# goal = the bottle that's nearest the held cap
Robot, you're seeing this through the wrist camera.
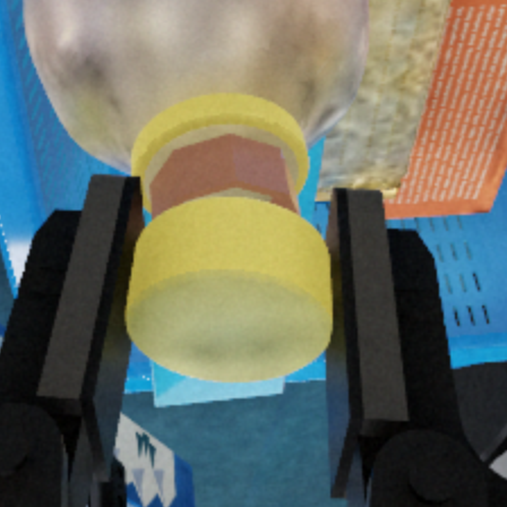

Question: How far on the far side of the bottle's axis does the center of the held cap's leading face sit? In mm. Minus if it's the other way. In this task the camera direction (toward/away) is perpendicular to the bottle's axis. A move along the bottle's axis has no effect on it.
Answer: -2.4
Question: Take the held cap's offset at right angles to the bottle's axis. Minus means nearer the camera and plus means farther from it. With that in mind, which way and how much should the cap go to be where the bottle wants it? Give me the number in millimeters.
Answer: +2.4 mm
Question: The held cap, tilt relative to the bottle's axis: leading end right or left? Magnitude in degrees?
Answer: Right, 8°
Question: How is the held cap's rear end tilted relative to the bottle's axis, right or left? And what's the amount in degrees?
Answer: Left, 8°
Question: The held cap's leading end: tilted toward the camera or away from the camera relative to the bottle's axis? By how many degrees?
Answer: Away, 1°
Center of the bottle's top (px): (228,231)
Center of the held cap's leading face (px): (231,255)
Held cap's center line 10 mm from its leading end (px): (229,311)
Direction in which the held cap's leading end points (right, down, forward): [0.05, -0.70, 0.71]
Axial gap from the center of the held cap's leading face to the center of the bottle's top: 6.4 mm
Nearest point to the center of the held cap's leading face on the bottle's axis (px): (233,264)
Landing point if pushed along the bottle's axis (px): (227,222)
